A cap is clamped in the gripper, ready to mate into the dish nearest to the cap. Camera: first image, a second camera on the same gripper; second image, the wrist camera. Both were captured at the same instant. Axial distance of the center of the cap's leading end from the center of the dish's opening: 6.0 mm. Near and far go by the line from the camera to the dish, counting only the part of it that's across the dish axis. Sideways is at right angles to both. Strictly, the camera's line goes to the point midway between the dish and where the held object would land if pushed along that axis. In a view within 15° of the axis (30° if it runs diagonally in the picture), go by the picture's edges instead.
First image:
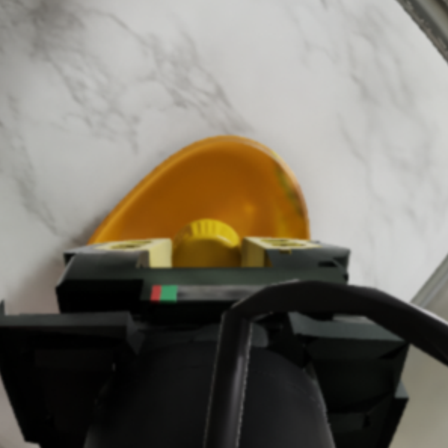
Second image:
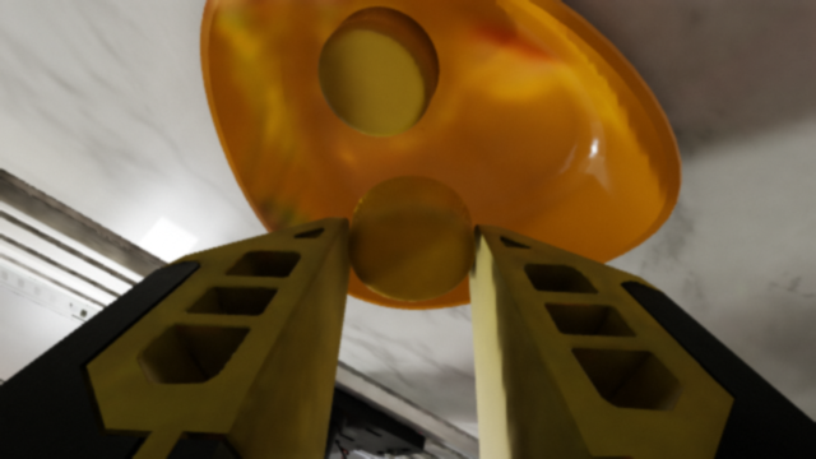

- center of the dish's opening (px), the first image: [205, 260]
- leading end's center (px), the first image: [206, 248]
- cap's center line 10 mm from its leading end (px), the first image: [206, 262]
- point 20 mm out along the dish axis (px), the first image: [214, 280]
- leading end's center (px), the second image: [411, 228]
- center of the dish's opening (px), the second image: [415, 188]
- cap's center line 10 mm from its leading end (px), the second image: [411, 253]
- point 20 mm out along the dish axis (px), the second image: [396, 246]
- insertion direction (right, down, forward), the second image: [0.22, -0.69, 0.69]
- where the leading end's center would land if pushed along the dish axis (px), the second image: [416, 213]
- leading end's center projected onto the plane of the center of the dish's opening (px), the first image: [203, 243]

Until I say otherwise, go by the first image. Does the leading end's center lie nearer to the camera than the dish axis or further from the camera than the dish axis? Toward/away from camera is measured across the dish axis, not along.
nearer

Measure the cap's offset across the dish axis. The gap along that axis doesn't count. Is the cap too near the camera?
Yes

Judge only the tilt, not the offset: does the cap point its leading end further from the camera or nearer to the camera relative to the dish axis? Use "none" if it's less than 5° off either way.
nearer

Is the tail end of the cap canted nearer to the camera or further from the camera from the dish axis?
further

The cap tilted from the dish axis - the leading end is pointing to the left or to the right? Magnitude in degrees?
right, 14°

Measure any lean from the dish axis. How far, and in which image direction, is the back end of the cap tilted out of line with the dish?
14° to the left

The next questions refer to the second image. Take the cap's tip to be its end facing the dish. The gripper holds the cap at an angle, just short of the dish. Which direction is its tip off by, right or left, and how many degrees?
Left, 8 degrees

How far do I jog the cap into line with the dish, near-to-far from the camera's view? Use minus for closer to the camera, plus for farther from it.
-8.1 mm

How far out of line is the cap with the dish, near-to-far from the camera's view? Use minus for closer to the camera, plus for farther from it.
+8.1 mm
